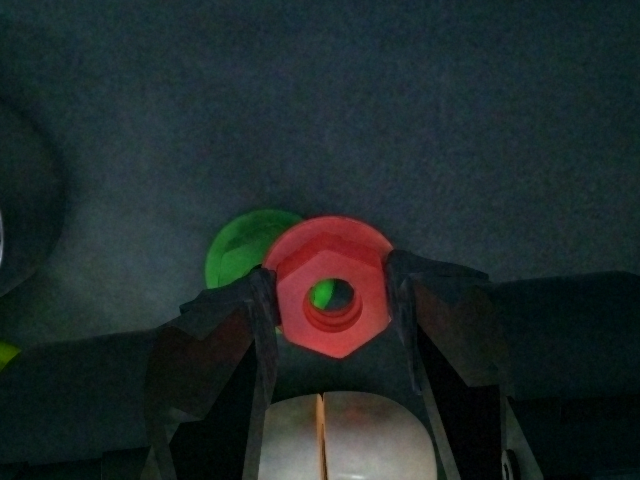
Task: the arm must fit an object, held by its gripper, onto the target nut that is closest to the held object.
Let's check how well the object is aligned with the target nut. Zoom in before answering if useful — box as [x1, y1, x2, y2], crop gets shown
[160, 90, 510, 440]
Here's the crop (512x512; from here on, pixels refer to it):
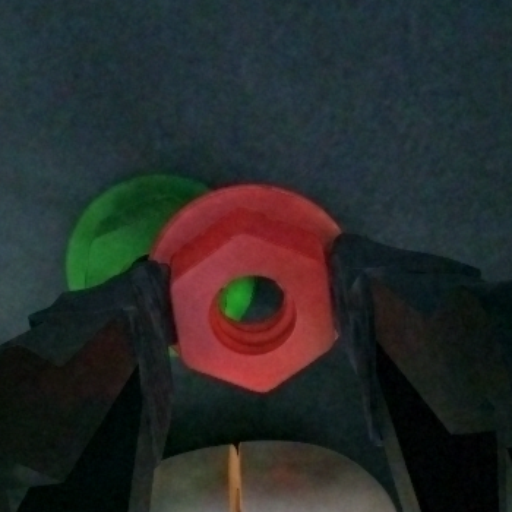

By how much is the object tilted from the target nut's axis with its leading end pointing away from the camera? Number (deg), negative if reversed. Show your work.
If it were straight, the object would be seen about 19° from end-on
It's seen about 23° from end-on
Its tail end leans 23 - 19 = 4° farther from the camera, so its leading end points closer to the camera
Answer: -4

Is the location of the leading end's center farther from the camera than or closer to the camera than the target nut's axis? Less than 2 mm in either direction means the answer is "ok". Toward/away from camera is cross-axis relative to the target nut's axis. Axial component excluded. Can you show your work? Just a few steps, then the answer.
Leading end at (250, 282), target nut at (155, 289)
Gap along the axis ≈ 1.5 mm
Pushed straight on, it lands at (250, 279)
Its miss has a component of 20.5 px closer to the camera
Scale that way ≈ 5.71 px/mm
Offset = 20.5 / 5.71 = 3.6 mm
Answer: Closer

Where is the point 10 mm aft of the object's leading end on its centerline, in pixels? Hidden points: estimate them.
(252, 307)

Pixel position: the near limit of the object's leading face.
(264, 182)

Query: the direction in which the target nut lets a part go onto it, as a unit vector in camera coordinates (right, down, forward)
[0.01, -0.26, 0.97]

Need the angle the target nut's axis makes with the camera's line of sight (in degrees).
20°
